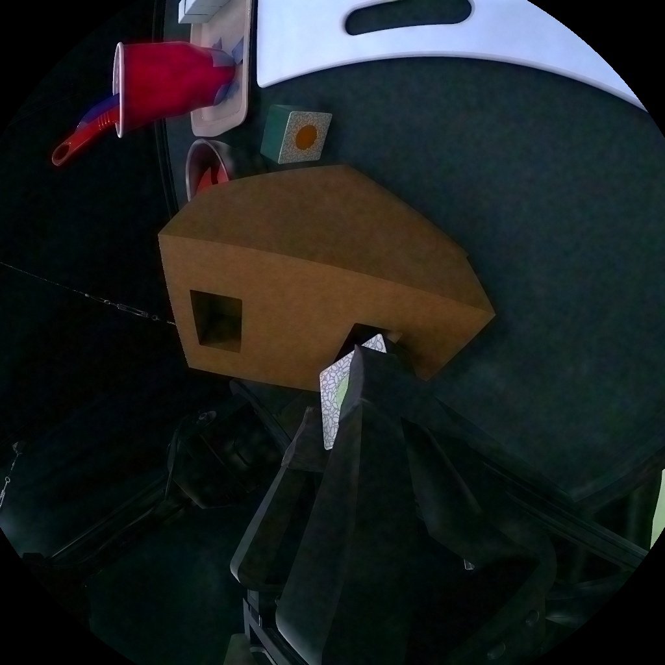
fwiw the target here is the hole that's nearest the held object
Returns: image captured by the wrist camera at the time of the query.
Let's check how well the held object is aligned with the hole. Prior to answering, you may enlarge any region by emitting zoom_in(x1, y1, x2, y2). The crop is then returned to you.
zoom_in(300, 280, 450, 430)
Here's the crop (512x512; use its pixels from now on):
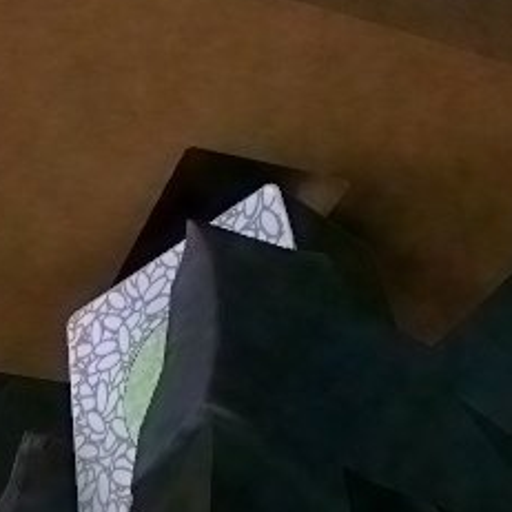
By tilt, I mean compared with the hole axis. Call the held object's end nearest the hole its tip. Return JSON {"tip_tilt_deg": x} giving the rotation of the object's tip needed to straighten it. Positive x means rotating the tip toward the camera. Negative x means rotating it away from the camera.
{"tip_tilt_deg": 2}
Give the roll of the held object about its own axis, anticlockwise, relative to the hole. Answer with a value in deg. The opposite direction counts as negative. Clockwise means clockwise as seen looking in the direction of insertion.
-28
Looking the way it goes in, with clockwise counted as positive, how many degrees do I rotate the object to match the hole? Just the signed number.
-28
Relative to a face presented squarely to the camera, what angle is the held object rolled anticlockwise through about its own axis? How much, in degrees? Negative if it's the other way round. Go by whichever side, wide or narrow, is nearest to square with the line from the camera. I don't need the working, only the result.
+35
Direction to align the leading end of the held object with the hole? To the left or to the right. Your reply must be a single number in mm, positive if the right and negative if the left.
0
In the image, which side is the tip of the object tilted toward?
Left
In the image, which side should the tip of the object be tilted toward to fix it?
Right
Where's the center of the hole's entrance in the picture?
(216,249)
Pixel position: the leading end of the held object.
(216,281)
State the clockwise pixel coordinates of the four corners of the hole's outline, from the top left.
(187,145), (354,181), (237,328), (99,306)
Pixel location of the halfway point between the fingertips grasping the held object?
(132,347)
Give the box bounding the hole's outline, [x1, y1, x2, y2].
[99, 145, 354, 328]
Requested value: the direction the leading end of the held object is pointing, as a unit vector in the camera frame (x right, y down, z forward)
[-0.08, -0.75, 0.66]
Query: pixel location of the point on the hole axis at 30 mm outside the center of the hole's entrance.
(227,459)
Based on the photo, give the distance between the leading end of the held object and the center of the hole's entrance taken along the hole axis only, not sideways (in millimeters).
5
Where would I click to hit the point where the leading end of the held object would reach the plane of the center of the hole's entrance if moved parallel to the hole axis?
(214,249)
